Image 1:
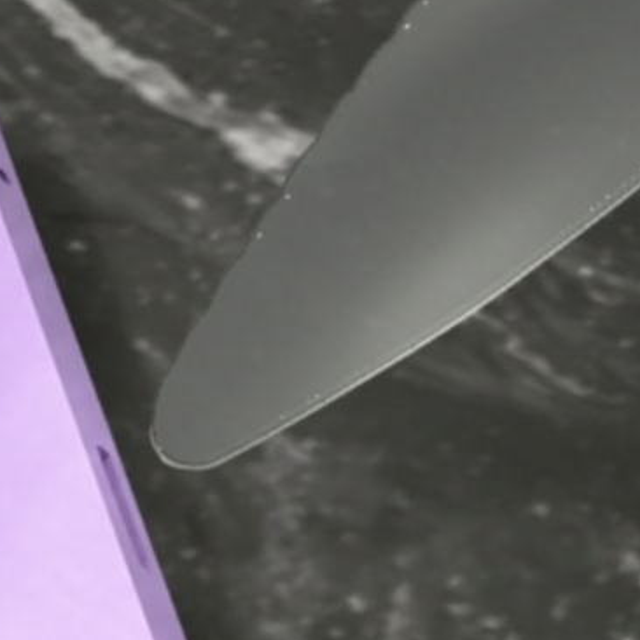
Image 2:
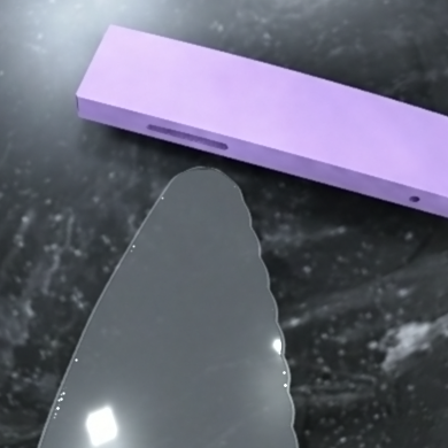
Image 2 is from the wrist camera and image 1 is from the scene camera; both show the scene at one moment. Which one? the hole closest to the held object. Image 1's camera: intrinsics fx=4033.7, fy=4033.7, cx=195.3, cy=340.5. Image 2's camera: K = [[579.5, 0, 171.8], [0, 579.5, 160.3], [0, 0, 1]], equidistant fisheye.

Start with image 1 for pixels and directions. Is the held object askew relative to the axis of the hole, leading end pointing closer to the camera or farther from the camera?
closer
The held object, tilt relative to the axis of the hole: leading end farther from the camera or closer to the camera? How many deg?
closer, 5 degrees
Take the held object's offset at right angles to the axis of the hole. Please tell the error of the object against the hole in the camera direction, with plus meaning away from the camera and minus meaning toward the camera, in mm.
+7.5 mm
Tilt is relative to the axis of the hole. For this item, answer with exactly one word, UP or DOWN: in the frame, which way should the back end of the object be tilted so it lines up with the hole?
DOWN
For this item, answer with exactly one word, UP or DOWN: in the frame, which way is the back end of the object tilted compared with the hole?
UP
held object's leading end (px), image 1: (155, 450)
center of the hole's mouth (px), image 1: (123, 508)
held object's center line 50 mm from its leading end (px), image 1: (426, 204)
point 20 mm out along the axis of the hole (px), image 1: (239, 423)
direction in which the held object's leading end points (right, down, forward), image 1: [-0.73, 0.66, 0.18]
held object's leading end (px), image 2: (208, 166)
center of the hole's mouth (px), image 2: (187, 136)
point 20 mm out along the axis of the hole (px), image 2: (168, 196)
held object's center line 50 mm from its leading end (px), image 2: (185, 340)
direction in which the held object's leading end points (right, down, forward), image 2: [0.13, -0.83, 0.55]
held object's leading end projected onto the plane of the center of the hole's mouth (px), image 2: (213, 149)
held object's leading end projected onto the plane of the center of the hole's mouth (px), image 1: (120, 476)
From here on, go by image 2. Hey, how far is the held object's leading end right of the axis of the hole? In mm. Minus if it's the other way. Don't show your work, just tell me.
8.1
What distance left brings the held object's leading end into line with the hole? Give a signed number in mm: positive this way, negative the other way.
8.1
